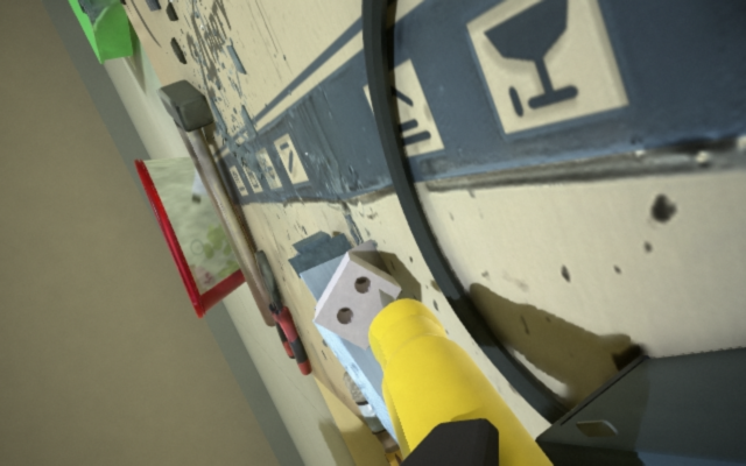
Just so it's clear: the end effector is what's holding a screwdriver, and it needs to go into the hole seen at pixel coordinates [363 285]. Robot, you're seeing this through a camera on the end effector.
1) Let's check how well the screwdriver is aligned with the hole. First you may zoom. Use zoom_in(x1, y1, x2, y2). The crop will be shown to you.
zoom_in(330, 240, 450, 360)
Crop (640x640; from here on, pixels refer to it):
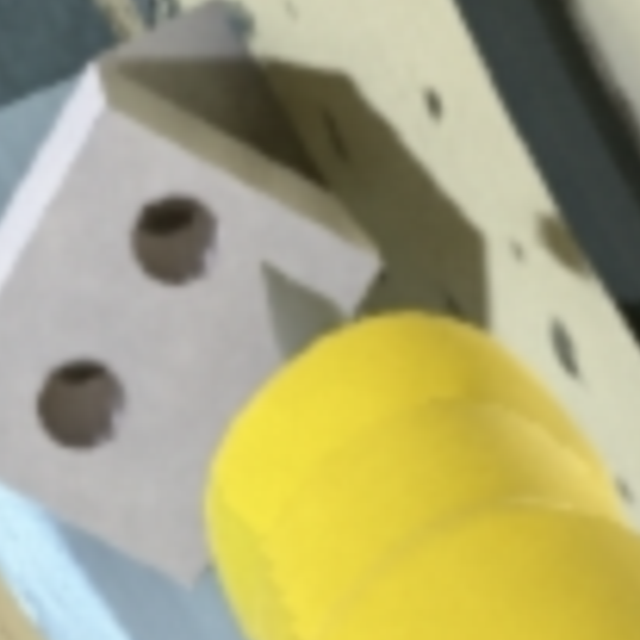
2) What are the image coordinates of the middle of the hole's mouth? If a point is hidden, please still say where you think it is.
[176, 240]
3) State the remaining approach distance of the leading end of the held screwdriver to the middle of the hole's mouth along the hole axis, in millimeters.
Can't tell exactly from nearly end-on: about 22 to 49 mm. A side view would settle it.
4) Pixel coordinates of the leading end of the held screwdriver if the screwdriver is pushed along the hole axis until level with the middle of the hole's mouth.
[258, 236]
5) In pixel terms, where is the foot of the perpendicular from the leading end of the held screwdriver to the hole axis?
[195, 290]
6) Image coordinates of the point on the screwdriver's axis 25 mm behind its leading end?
[339, 385]
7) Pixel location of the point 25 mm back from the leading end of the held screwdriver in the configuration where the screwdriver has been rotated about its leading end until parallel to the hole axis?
[318, 343]
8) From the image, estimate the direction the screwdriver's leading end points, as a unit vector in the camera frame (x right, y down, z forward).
[-0.14, -0.19, 0.97]
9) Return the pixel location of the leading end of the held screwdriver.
[286, 285]
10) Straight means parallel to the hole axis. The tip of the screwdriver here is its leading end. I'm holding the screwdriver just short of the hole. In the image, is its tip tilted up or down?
Up
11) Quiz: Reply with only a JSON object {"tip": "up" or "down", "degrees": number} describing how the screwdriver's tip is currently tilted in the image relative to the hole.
{"tip": "up", "degrees": 7}
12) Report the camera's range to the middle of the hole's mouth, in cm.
26.1 cm
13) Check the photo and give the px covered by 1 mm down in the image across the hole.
10.7
